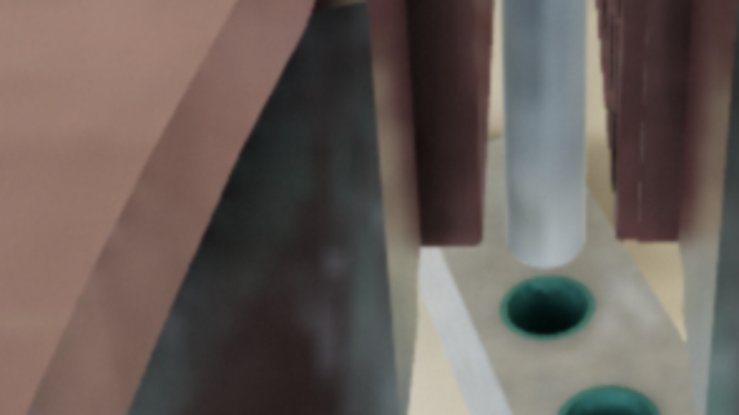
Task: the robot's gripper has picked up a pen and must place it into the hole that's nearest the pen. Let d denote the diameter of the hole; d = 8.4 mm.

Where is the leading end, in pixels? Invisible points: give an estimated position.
[545, 249]

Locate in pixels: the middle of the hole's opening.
[547, 306]

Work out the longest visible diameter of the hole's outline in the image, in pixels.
82 px

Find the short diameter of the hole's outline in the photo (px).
55 px

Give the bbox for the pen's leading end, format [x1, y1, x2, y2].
[506, 227, 585, 272]

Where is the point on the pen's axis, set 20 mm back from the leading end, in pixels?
[544, 66]

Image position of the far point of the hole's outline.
[545, 279]

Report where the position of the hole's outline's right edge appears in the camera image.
[588, 303]

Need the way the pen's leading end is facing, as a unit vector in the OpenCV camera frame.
[0.00, 0.90, 0.43]

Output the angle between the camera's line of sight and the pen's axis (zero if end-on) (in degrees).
55.6°

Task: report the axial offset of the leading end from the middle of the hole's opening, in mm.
10.1 mm

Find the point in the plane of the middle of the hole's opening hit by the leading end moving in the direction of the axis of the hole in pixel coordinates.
[552, 327]

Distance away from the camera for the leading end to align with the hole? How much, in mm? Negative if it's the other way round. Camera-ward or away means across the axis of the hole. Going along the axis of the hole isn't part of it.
3.2

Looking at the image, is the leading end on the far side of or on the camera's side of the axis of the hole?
Camera's side

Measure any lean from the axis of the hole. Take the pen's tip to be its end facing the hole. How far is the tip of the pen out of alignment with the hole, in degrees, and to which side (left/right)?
3.9 degrees, left

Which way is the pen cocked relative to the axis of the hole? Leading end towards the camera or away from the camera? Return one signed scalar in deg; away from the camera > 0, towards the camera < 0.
-4.5

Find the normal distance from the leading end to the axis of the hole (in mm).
3.2 mm
